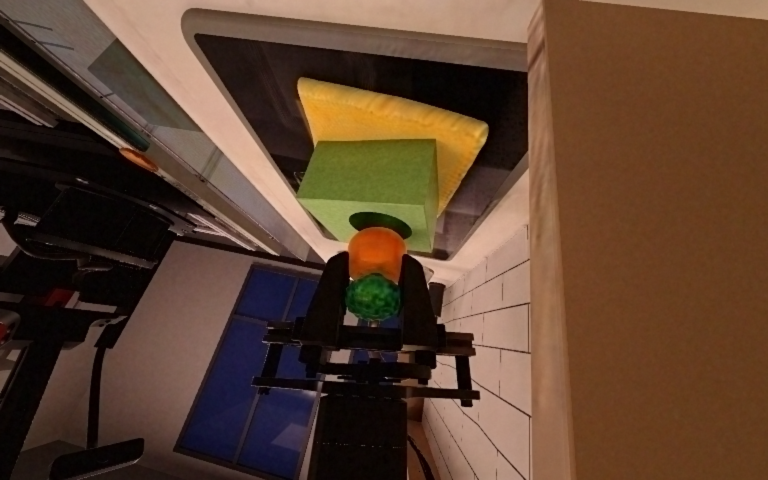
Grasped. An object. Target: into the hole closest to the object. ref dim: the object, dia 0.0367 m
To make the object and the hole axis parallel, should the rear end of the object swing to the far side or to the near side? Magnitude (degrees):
Far side, 21 degrees
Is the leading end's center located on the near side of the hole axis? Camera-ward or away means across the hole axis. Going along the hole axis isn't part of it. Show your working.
Leading end at (377, 243), hole at (380, 227)
Gap along the axis ≈ 8.2 mm
Pushed straight in, it lands at (380, 232)
Its miss has a component of 4.3 px to the far side
Scale that way ≈ 0.6 px/mm
Offset = 4.3 / 0.6 = 7.2 mm
=> No
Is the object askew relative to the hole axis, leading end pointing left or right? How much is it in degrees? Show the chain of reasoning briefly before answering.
Leading end at (377, 243)
30 mm back along its center line: (375, 284)
If it were straight, that would be at (367, 289)
The difference has a component of 6.5 px right
At about 1.72 px/mm, that's 6.5 / 1.72 = 3.8 mm
Its rear end leans asin(3.8 / 30) = 7° that way, so its leading end points left
=> Left, 7 degrees
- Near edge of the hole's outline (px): (383, 213)
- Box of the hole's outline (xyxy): [348, 211, 411, 240]
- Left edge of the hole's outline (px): (348, 220)
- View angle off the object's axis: 50 degrees
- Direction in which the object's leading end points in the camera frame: [0.03, -0.76, 0.65]
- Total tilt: 22 degrees
